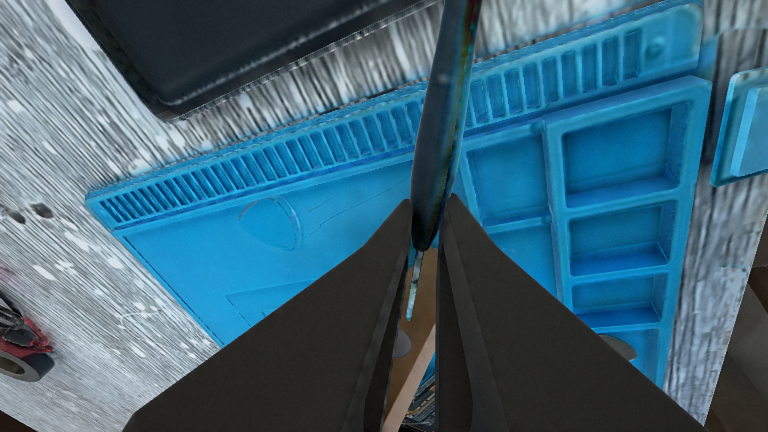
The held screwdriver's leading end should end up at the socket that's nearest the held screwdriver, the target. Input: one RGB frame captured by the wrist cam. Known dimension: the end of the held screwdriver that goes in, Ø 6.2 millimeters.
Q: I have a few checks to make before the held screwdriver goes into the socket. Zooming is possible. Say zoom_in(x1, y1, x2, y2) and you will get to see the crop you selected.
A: zoom_in(320, 230, 480, 390)
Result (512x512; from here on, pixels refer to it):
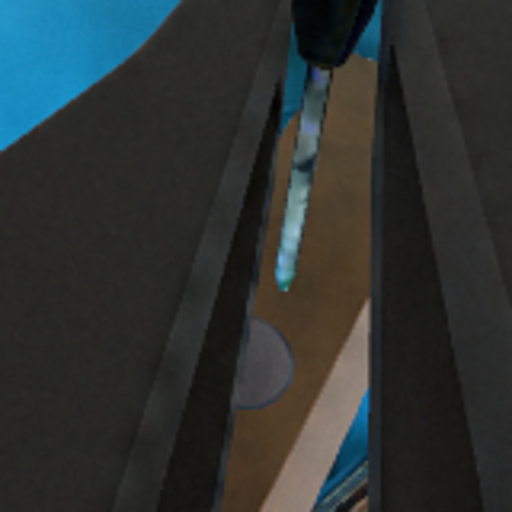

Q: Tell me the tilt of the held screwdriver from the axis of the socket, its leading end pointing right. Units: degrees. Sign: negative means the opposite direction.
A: 1

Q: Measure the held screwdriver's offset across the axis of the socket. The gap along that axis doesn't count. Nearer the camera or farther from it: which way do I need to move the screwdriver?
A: Farther from it.

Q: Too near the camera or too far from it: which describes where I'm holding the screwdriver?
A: Too near the camera.

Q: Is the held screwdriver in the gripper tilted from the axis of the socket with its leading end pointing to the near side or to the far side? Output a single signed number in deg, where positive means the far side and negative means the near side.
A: -1

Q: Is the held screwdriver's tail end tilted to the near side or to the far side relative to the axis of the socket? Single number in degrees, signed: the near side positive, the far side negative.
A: -1

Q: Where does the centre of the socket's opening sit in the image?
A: (240, 359)

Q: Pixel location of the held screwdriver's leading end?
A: (282, 289)

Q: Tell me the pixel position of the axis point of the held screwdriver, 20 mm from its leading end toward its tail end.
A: (304, 159)

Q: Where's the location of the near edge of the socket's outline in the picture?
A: (231, 404)

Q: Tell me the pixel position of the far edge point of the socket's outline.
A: (248, 318)

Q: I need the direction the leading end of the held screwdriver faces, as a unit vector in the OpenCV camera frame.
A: [-0.07, 0.83, 0.55]

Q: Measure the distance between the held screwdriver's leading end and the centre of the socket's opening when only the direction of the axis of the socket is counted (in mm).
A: 15

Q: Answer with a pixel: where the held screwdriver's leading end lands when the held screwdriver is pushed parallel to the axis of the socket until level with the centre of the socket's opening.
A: (266, 371)
